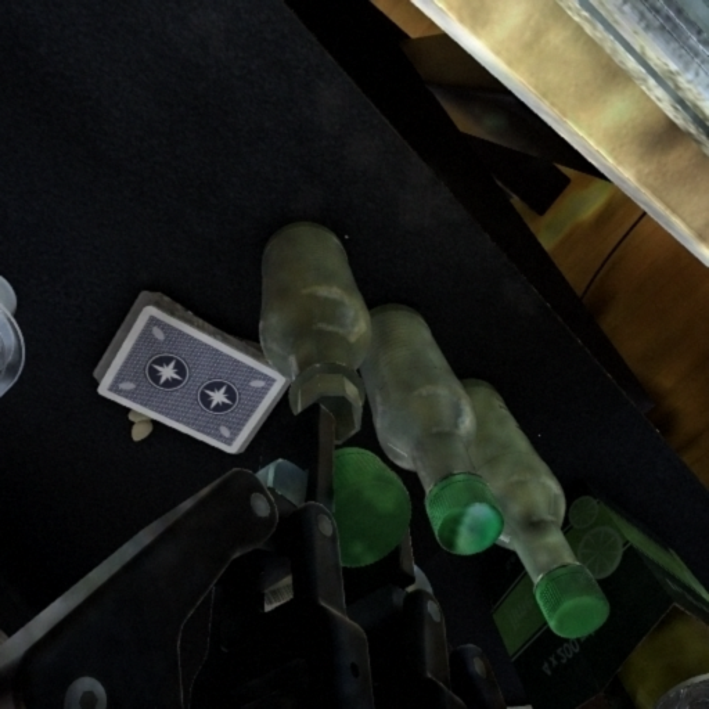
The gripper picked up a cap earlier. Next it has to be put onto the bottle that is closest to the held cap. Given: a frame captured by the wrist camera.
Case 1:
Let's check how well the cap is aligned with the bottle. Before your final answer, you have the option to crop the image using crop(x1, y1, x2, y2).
crop(200, 290, 450, 540)
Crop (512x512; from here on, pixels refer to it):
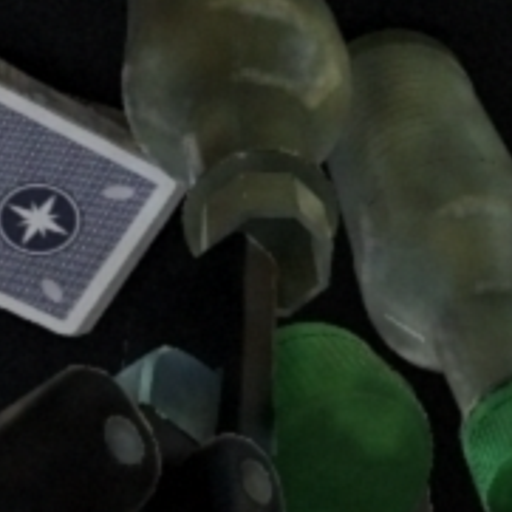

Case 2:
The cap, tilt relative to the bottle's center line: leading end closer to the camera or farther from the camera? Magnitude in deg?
farther, 7°

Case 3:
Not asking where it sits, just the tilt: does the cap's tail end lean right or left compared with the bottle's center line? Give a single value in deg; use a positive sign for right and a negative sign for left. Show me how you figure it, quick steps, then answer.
Leading end at [294, 414]
10 mm back along its center line: [322, 453]
If it were straight, that would be at [303, 466]
The difference has a component of 21.5 px right
At about 8.1 px/mm, that's 21.5 / 8.1 = 2.7 mm
Its tail end leans asin(2.7 / 10) = 16° that way, so its leading end points left
Answer: 16

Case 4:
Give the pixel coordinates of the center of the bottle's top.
[268, 263]

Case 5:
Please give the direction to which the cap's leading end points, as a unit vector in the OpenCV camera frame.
[-0.37, -0.28, 0.89]

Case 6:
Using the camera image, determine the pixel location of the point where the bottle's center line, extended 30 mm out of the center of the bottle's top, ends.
[288, 382]

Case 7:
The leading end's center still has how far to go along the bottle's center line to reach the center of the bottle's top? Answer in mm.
36.8 mm

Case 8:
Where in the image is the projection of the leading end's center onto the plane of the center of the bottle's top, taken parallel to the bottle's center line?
[268, 263]

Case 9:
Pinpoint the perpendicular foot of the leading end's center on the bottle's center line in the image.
[294, 414]
